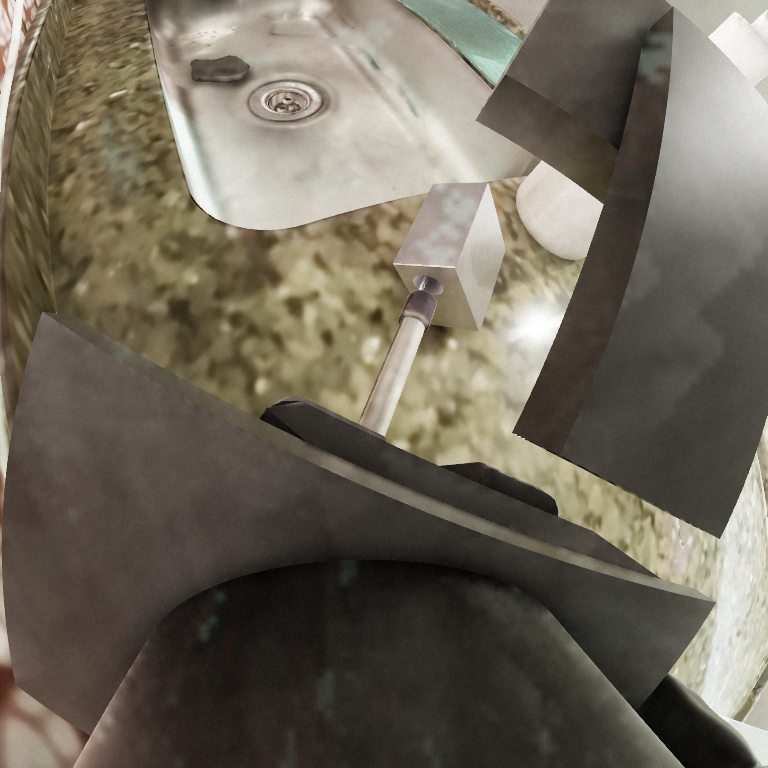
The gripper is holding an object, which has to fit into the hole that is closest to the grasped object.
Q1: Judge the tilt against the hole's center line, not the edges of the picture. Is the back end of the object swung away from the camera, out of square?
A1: No

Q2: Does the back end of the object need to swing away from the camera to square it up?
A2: Yes

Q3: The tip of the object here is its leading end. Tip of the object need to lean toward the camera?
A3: Yes

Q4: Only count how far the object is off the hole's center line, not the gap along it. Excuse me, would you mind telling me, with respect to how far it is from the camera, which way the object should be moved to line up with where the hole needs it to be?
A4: Nearer the camera

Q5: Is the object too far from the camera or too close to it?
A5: Too far from the camera, by 4 mm.

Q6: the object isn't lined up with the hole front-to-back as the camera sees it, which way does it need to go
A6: forward, toward the camera
